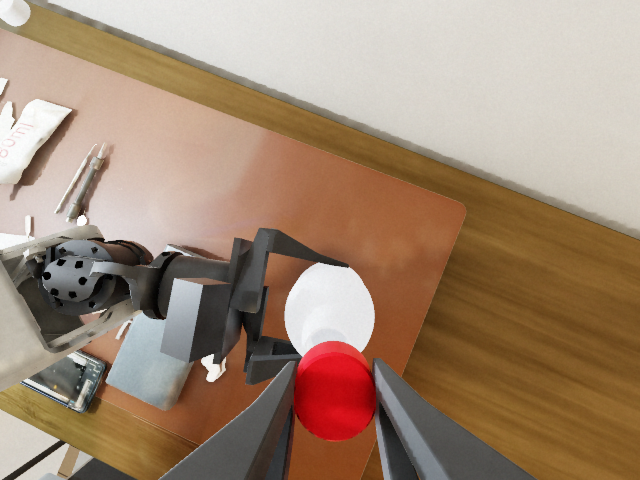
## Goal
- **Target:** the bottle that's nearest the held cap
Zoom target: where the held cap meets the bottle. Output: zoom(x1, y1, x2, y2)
zoom(230, 270, 410, 450)
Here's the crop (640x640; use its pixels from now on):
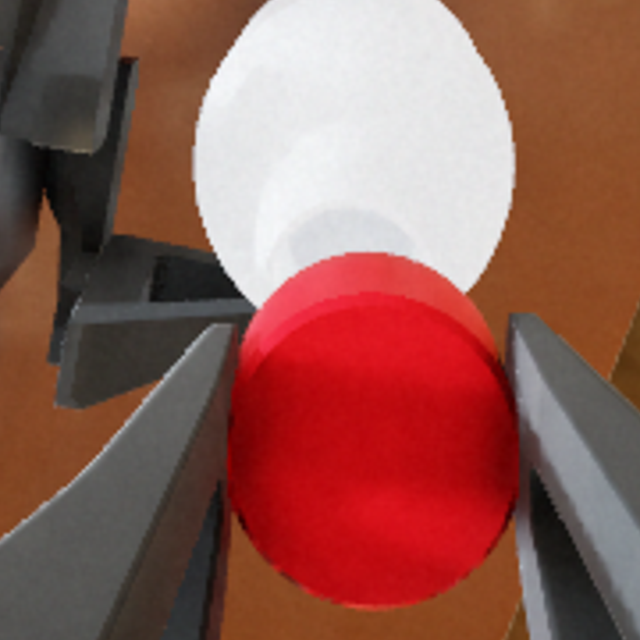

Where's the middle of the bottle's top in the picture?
(349, 286)

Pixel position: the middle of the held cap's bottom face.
(368, 388)

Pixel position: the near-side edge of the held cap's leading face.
(368, 250)

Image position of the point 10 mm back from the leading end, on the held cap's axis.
(371, 428)

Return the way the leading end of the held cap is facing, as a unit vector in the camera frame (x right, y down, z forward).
[0.02, 0.09, 1.00]

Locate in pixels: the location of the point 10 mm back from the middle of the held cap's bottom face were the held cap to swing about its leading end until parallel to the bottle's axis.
(369, 430)

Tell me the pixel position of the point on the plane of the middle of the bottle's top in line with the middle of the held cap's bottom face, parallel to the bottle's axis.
(367, 311)

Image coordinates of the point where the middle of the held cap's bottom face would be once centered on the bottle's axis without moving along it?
(347, 357)

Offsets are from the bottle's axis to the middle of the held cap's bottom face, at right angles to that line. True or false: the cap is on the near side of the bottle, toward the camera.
False

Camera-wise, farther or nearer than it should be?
Farther

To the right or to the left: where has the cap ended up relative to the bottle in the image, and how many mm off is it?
To the right, 2 mm
